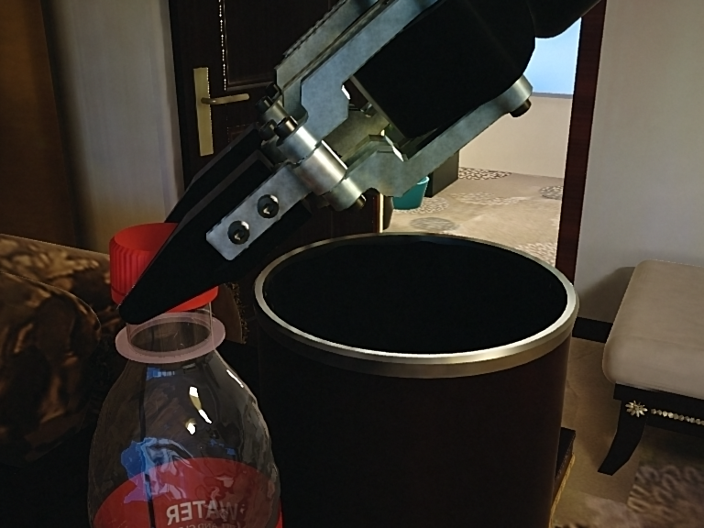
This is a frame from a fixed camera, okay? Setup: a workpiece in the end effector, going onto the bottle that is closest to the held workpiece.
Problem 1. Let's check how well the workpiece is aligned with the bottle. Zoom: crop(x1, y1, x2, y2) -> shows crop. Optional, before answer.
crop(40, 190, 240, 390)
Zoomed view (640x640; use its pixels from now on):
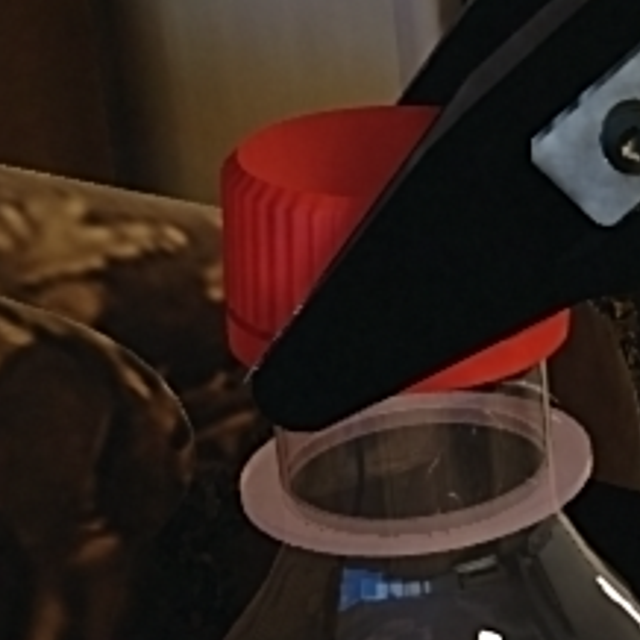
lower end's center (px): (401, 328)
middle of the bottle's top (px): (417, 459)
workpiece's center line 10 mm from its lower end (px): (397, 227)
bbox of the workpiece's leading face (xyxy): [229, 270, 568, 395]
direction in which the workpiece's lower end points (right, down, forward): [-0.05, 0.94, 0.34]
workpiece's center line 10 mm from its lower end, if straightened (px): (391, 228)
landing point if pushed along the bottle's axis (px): (414, 457)

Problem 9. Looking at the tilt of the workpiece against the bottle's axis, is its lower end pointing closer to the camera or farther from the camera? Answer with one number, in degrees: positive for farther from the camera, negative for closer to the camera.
-1

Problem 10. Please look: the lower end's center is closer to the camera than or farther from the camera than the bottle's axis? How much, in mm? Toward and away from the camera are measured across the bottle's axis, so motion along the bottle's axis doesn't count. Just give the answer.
0.5 mm farther

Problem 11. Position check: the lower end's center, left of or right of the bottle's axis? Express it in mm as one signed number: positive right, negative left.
-0.3

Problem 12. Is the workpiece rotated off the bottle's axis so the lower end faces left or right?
left

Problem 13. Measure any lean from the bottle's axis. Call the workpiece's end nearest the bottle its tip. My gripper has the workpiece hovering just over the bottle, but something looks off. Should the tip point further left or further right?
Further right.
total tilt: 3°
